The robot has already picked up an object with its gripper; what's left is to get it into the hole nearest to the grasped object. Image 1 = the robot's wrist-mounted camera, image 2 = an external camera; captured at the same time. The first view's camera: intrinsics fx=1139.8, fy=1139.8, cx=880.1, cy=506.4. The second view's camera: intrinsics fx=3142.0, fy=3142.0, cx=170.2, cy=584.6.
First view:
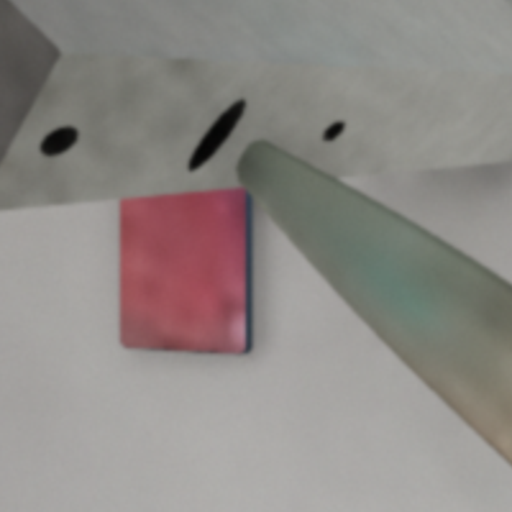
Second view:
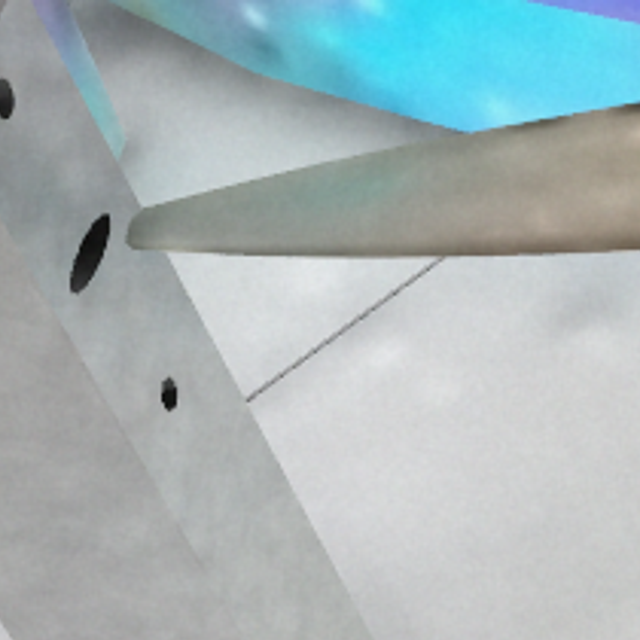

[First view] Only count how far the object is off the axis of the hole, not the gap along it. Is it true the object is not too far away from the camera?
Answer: Yes
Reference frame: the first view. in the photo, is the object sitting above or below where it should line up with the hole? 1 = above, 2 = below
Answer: 1
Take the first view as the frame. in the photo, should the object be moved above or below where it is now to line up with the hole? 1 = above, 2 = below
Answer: 2
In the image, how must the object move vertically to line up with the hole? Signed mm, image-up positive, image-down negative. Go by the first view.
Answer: -0.7 mm
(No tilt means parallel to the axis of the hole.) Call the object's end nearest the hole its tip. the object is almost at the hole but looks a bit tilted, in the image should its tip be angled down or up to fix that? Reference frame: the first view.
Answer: its tip should be angled up.
